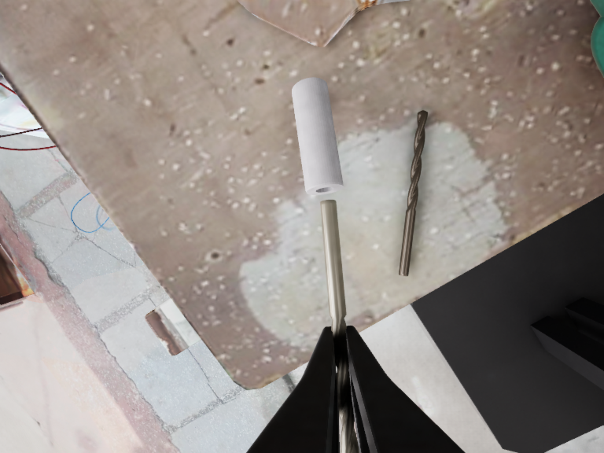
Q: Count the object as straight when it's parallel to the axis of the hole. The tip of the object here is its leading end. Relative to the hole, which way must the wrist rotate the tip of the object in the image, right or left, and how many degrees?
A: Left, 3.4 degrees

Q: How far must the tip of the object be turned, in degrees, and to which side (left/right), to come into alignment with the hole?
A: 3.4 degrees, left

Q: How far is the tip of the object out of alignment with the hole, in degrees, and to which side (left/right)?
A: 3.4 degrees, right

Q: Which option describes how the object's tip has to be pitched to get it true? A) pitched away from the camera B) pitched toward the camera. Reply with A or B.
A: B

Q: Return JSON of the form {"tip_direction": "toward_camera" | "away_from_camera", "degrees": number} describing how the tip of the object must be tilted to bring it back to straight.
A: {"tip_direction": "toward_camera", "degrees": 2.5}

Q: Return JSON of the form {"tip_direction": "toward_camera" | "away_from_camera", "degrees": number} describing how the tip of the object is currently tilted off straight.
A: {"tip_direction": "away_from_camera", "degrees": 2.5}

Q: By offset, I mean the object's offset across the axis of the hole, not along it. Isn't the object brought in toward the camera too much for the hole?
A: Yes

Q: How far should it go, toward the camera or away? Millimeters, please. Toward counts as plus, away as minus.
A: -4.2 mm
